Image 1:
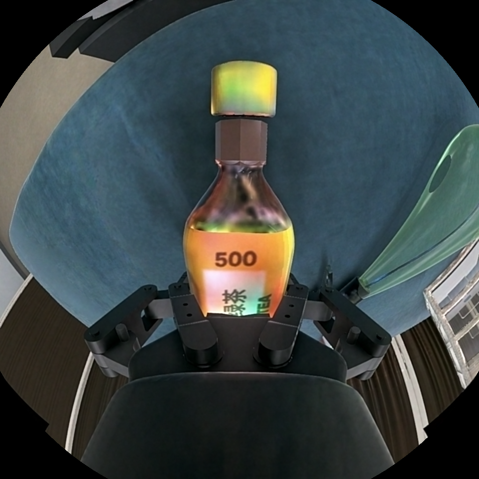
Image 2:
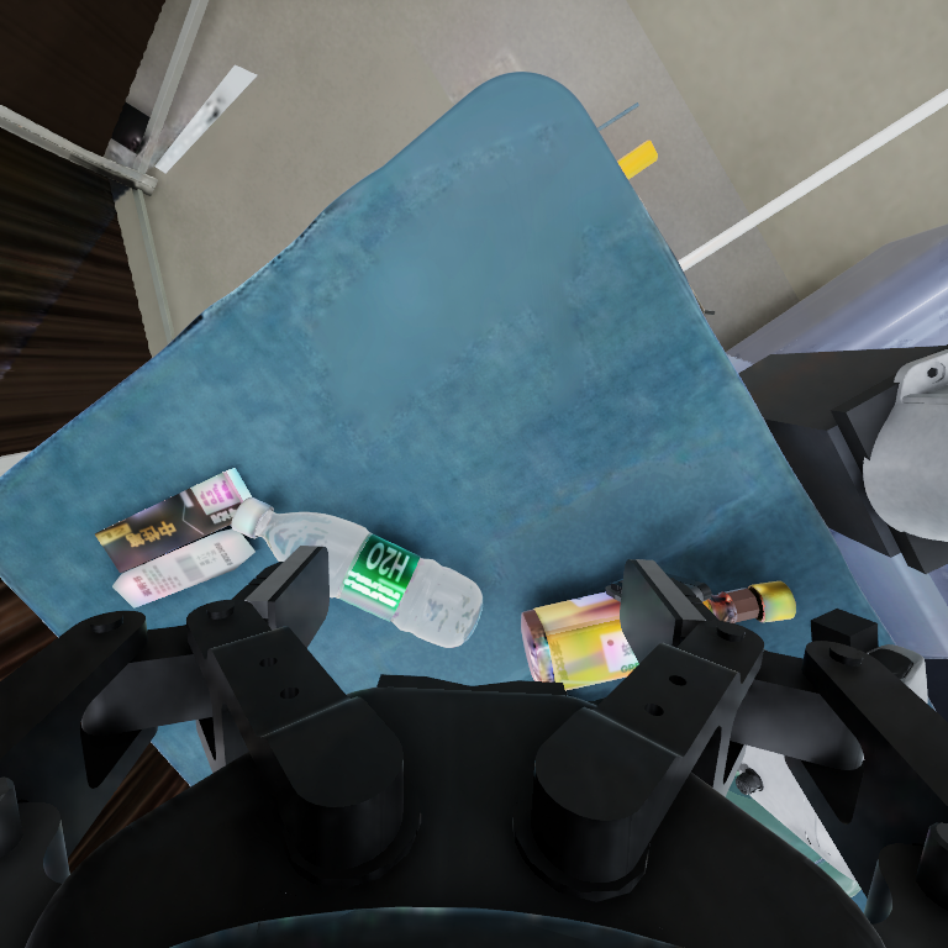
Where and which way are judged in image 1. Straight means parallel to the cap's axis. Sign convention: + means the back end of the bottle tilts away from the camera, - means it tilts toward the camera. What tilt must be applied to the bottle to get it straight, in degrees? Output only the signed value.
+8
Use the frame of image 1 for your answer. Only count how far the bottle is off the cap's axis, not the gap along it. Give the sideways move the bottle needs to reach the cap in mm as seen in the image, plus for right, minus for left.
+1 mm
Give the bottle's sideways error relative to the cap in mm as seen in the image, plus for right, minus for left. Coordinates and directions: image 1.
-1 mm
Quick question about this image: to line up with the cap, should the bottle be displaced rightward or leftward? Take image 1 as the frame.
It should be displaced rightward.
